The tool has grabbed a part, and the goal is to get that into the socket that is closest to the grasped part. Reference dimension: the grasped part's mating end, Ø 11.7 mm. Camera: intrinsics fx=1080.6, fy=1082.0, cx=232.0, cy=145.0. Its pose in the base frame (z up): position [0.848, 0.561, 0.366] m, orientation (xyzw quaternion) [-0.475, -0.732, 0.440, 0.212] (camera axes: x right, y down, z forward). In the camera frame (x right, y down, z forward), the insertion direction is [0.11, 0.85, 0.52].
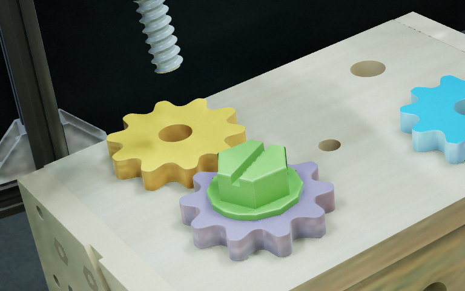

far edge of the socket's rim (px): (173, 124)
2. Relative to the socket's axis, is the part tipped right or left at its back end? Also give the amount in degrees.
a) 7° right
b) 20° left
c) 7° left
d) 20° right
c
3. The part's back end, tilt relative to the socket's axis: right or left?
left
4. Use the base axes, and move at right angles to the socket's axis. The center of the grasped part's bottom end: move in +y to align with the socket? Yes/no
no
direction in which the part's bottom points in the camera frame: [0.24, 0.89, 0.38]
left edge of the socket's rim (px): (158, 135)
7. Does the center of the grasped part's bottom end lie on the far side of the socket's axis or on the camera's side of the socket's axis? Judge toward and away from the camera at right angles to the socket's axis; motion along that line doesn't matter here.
camera's side
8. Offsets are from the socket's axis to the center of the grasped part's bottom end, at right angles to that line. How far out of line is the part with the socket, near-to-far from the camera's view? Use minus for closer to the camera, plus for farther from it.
-3 mm
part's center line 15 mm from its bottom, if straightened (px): (163, 32)
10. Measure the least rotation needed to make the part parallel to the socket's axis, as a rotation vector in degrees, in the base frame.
[-11, 4, 0]
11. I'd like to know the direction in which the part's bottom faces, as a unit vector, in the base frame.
[0.06, 0.19, -0.98]
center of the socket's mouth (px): (175, 132)
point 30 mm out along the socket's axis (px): (164, 64)
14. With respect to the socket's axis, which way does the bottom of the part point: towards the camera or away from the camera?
towards
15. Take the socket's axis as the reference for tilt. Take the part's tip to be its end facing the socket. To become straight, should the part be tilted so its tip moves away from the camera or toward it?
It should be tilted so its tip moves away from the camera.
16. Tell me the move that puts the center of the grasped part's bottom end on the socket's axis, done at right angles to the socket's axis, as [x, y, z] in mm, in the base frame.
[-1.8, -2.9, 0.0]
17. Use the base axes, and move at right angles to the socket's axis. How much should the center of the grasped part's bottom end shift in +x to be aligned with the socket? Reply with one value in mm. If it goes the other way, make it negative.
-2
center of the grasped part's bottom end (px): (168, 69)
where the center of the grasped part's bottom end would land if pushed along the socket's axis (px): (179, 136)
